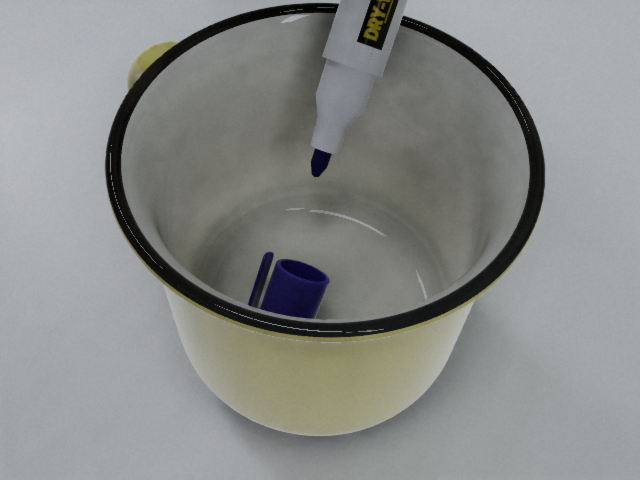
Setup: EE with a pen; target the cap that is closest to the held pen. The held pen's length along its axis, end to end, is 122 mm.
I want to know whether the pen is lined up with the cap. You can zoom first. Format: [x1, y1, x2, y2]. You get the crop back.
[110, 90, 400, 380]
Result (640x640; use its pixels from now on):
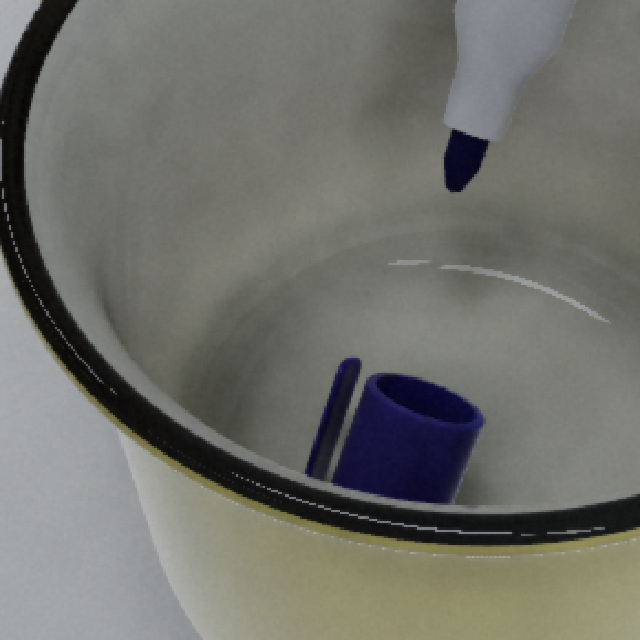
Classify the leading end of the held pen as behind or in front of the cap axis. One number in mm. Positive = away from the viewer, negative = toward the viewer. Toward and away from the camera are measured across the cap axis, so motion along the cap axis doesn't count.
-6.4
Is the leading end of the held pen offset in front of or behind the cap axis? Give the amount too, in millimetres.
in front, 6.4 mm
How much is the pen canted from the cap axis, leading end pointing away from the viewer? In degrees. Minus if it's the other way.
+2
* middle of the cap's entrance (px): [426, 398]
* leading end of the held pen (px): [451, 192]
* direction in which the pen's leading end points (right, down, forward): [-0.32, 0.91, 0.28]
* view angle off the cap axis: 72°
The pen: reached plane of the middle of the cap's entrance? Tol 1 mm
no
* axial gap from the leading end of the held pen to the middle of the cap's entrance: 26.5 mm
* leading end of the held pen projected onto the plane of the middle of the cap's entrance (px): [377, 398]
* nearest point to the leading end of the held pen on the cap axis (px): [499, 200]
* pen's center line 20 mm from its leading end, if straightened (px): [511, 25]
